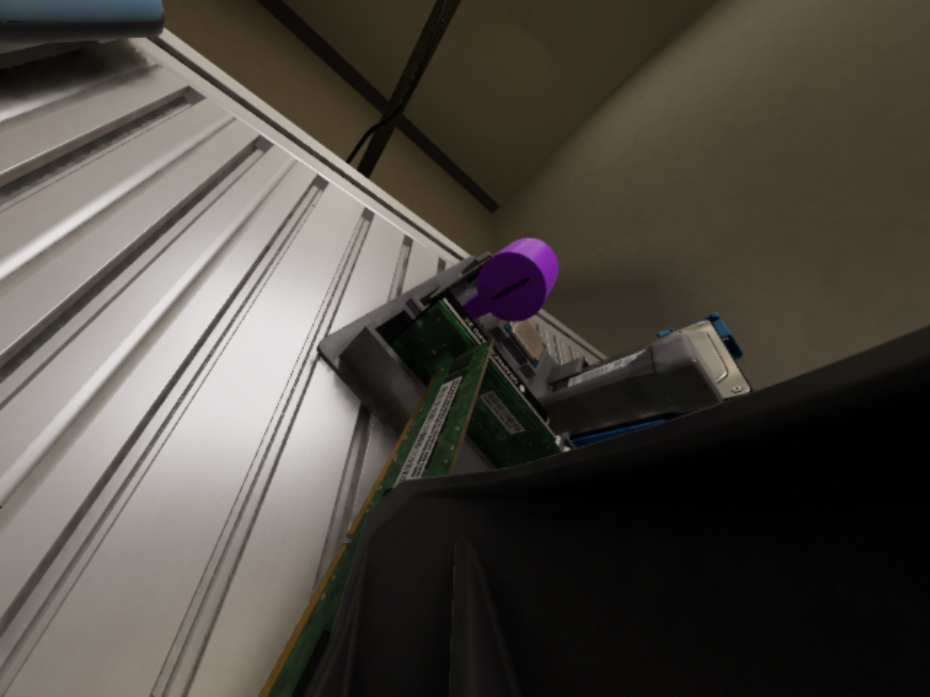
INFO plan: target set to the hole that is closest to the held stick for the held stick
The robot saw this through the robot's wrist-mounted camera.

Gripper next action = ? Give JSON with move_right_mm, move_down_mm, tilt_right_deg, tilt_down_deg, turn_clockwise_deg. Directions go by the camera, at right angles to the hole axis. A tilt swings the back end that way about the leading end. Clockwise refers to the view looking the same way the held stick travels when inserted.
{"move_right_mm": -7.5, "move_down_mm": 2.8, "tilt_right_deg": -11, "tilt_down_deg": -1, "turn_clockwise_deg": 0}
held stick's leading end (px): (464, 354)
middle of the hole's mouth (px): (509, 289)
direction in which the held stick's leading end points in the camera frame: [0.25, -0.55, 0.79]
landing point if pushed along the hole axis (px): (520, 287)
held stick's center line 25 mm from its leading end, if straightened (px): (435, 389)
